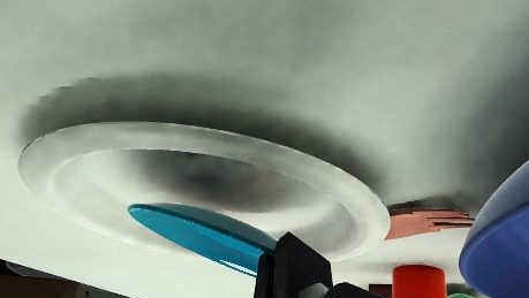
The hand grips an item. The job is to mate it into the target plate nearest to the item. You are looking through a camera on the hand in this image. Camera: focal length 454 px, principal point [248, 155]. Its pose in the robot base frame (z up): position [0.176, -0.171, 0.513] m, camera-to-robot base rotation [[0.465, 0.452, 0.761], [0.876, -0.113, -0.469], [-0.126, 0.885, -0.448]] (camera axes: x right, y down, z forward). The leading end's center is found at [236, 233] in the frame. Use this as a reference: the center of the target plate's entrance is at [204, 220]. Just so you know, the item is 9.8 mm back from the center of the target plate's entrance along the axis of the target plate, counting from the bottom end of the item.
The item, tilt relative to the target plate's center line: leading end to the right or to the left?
right
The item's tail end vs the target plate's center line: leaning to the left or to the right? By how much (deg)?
13.6° left
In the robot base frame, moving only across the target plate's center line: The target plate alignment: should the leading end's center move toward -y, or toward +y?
-y
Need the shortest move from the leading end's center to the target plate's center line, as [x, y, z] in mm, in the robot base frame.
[5.7, -23.6, 0.0]
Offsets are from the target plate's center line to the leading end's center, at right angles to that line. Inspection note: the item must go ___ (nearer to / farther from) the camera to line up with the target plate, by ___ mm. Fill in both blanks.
Farther from, 17.9 mm
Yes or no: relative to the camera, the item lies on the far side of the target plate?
No
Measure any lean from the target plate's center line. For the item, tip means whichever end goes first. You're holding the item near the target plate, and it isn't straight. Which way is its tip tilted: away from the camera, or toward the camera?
toward
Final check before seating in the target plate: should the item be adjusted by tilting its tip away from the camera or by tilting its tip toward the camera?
It should be adjusted by tilting its tip 7.0° away from the camera.
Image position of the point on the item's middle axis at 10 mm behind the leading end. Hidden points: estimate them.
[228, 254]
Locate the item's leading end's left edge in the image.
[167, 205]
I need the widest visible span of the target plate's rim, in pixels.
310
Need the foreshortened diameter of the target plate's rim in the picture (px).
99
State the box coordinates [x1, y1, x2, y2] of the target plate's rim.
[49, 150, 355, 260]
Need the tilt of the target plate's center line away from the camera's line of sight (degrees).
72.3
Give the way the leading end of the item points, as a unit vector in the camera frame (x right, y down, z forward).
[0.37, -0.87, 0.34]
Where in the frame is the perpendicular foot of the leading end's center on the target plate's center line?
[200, 239]
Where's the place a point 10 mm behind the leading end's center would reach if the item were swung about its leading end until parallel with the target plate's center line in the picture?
[233, 255]
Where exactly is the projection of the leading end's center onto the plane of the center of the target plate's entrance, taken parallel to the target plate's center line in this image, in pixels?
[239, 213]
